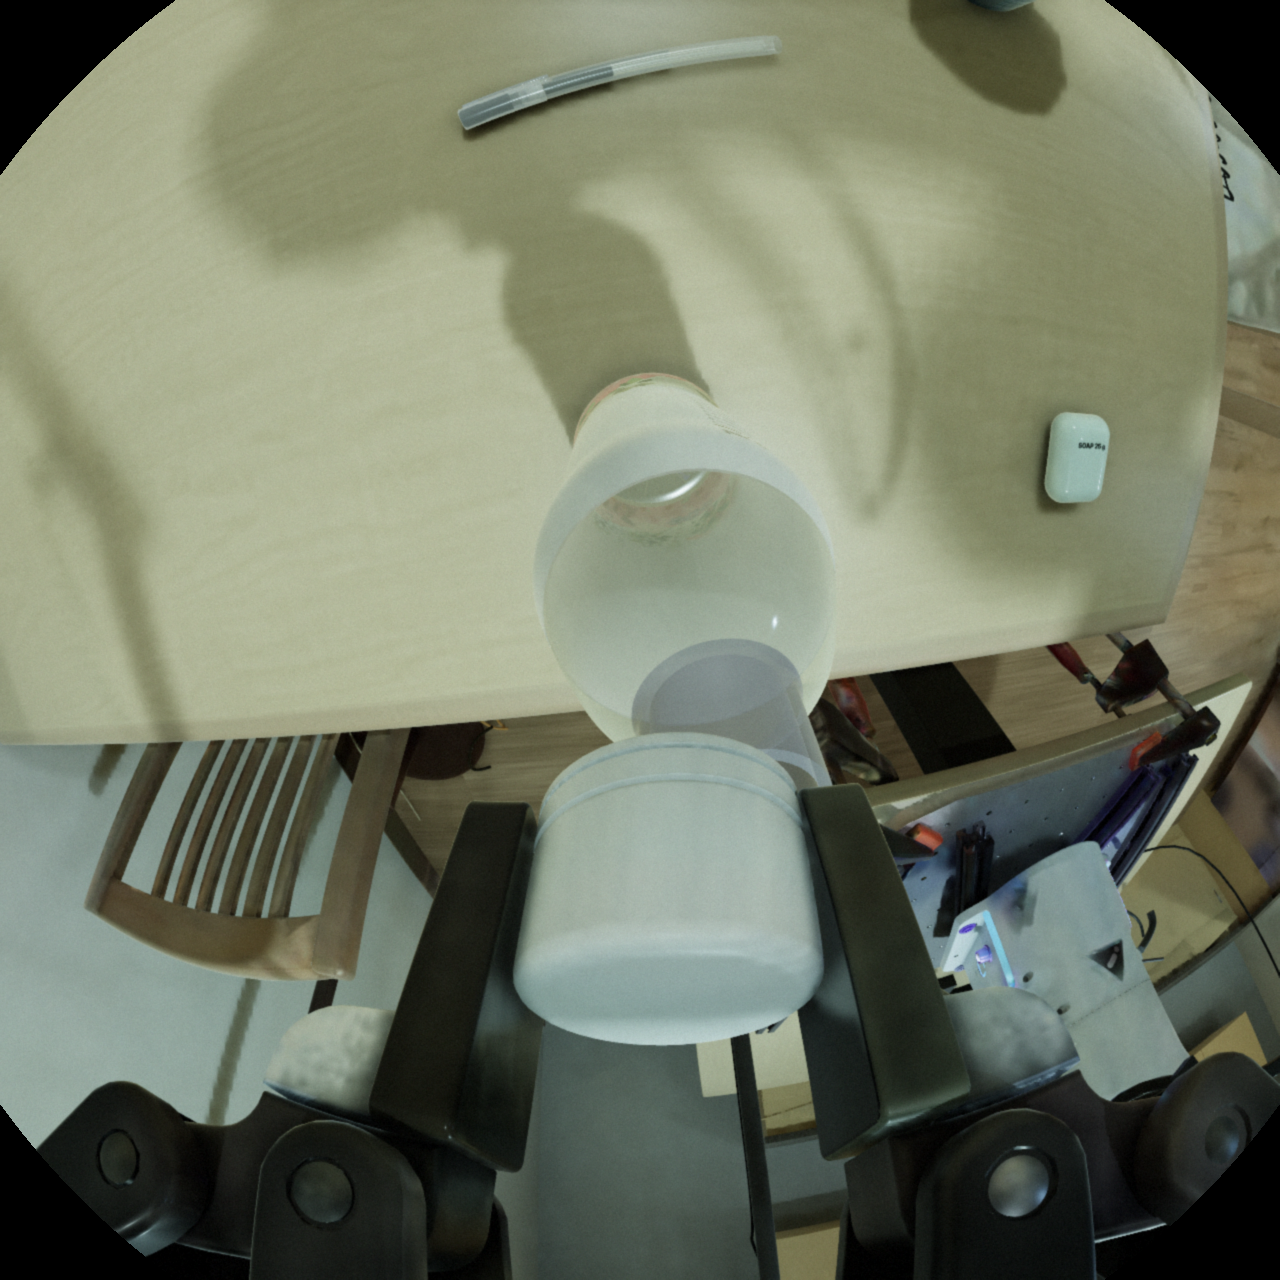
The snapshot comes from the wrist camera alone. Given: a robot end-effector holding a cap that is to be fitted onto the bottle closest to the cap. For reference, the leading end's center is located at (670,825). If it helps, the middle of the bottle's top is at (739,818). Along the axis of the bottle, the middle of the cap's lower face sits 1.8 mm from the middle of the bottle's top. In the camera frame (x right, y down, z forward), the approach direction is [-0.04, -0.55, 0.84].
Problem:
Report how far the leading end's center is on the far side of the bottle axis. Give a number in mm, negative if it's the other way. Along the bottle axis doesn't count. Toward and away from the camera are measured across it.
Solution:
-3

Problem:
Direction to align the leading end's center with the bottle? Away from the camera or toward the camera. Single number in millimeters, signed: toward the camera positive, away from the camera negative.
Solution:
-3

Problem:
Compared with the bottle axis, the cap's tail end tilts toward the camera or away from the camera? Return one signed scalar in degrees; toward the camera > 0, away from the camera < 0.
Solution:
2.8

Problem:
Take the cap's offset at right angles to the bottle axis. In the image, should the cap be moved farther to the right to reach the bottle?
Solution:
Yes

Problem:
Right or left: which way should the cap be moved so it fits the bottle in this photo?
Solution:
right

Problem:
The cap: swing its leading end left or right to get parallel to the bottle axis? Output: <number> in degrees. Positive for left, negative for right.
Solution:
2.6
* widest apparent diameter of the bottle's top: 195 px
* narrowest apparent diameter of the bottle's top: 116 px
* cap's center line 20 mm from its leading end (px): (674,976)
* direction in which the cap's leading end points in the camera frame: [0.02, -0.51, 0.86]
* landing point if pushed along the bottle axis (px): (669,814)
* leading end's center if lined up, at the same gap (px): (742,829)
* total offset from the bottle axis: 9 mm
